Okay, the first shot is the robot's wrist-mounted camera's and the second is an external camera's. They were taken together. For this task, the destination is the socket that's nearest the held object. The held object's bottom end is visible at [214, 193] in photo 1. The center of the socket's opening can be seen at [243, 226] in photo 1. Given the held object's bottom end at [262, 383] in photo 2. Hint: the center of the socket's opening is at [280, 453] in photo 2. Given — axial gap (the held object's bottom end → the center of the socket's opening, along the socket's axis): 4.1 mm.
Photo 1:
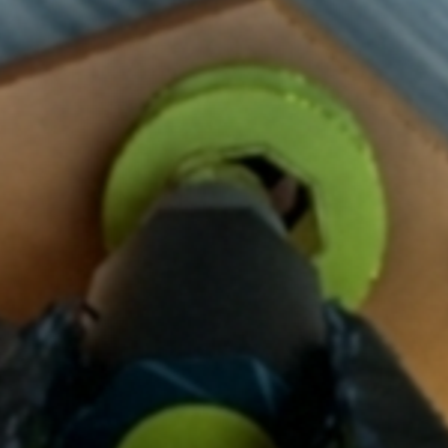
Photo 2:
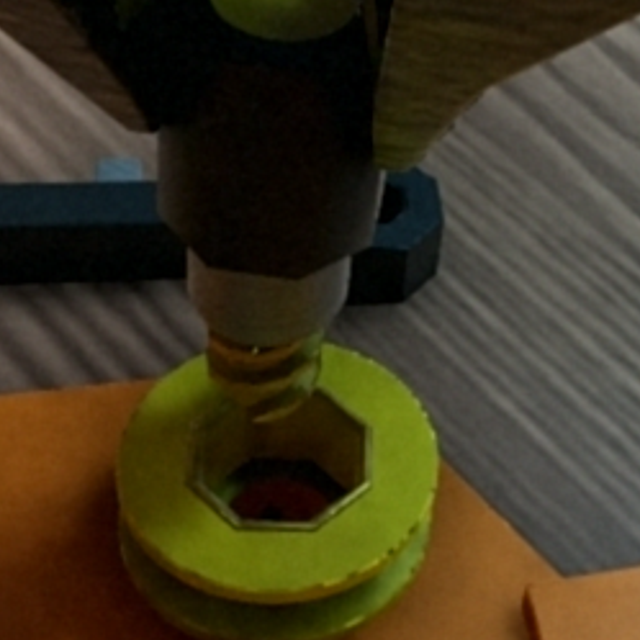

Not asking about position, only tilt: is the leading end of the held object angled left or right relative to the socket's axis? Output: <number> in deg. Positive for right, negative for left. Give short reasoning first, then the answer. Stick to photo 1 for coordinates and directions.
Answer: Leading end at [214, 193]
30 mm back along its center line: [207, 324]
If it were straight, that would be at [202, 322]
The difference has a component of 5.3 px right
At about 11.08 px/mm, that's 5.3 / 11.08 = 0.5 mm
Its back end leans asin(0.5 / 30) = 1° that way, so its leading end points left
=> -1
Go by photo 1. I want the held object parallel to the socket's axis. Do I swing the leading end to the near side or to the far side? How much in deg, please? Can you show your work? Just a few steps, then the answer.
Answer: If it were straight, the held object would be seen about 22° from end-on
It's seen about 22° from end-on
Its back end leans 22 - 22 = 0°
=> 0°
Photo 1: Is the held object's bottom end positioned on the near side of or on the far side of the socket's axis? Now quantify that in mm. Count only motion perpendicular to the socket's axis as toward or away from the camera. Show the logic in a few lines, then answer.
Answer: Photo 1: leading end at [214, 193], socket at [243, 226]
Photo 2: leading end at [262, 383], socket at [280, 453]
Let g be the gap along the axis, d the offset away from photo 1's camera, and s the offset to the right in photo 1
s ≈ -3.6 mm
In photo 1 it looks -3.5 mm out along the axis: 0.4 g + 0.92 d + 0.03 s = -3.5
In photo 2 it looks 7.4 mm out along the axis: 0.61 g - 0.77 d - 0.18 s = 7.4
Solving: g = 4.1 mm, d = -5.5 mm
=> 5.5 mm to the near side
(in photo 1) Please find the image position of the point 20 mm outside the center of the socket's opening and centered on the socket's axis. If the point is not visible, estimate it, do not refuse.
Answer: [241, 307]
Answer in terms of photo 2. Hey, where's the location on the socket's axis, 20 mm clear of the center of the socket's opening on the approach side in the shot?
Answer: [286, 328]
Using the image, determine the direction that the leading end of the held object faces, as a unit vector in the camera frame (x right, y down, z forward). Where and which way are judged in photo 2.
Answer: [-0.17, 0.74, 0.65]
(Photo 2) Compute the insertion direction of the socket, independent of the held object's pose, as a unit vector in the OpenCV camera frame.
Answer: [-0.16, 0.75, 0.64]
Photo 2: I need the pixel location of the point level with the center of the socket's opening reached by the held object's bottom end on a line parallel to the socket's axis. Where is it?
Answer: [261, 407]
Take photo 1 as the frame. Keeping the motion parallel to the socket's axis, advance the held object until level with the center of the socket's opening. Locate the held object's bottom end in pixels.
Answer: [215, 180]
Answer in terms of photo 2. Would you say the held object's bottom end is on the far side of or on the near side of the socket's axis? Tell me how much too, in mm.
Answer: 6.2 mm to the far side
